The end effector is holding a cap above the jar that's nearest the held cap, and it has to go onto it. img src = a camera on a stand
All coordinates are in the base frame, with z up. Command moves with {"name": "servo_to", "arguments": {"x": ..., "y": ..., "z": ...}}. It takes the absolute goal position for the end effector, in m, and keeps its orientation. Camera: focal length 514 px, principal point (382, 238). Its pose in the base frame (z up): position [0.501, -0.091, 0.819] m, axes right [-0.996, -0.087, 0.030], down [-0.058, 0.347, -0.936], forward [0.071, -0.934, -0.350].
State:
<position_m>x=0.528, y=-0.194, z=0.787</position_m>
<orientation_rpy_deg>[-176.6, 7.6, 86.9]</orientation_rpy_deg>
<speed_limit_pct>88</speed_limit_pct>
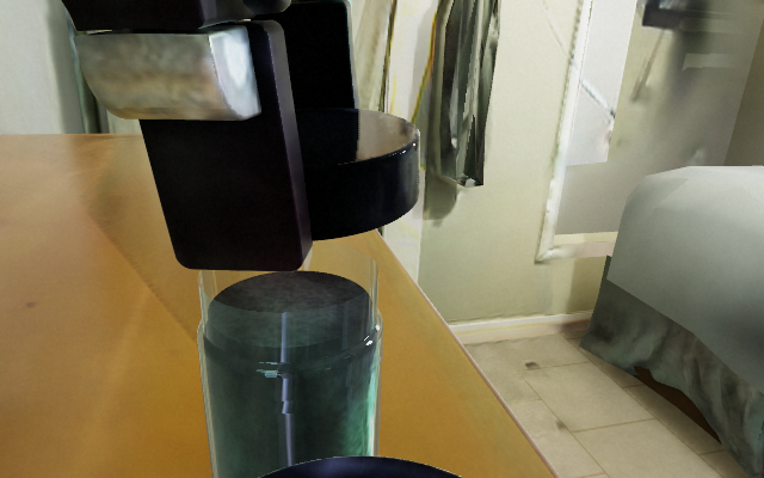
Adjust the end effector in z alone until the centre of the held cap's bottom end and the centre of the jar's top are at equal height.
{"name": "servo_to", "arguments": {"x": 0.528, "y": -0.194, "z": 0.761}}
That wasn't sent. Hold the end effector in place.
{"name": "servo_to", "arguments": {"x": 0.528, "y": -0.194, "z": 0.787}}
